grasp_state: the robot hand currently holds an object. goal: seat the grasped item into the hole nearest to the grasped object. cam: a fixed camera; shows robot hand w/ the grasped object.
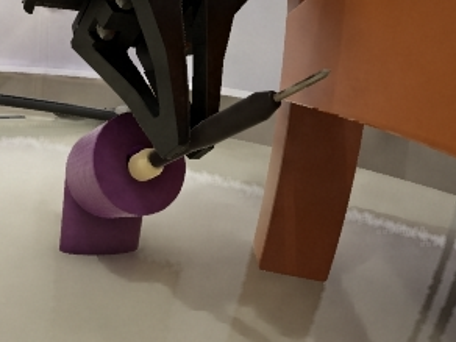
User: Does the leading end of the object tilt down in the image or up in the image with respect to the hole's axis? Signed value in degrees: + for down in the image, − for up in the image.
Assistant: 5
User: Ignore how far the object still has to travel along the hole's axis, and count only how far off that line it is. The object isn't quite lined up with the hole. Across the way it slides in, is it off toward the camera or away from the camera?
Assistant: toward
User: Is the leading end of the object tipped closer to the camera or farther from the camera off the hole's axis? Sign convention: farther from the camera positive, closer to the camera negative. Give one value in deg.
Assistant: -4
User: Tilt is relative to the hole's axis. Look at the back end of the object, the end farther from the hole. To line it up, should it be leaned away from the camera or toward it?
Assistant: Toward it
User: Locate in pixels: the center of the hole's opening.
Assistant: (141, 162)
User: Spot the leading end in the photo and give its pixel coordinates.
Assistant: (139, 168)
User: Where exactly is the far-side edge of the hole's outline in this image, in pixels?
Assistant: (156, 158)
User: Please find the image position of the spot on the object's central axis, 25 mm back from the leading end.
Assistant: (167, 153)
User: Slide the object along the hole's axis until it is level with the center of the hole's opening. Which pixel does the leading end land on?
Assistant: (138, 168)
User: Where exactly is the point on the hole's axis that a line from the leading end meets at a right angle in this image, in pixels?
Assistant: (142, 162)
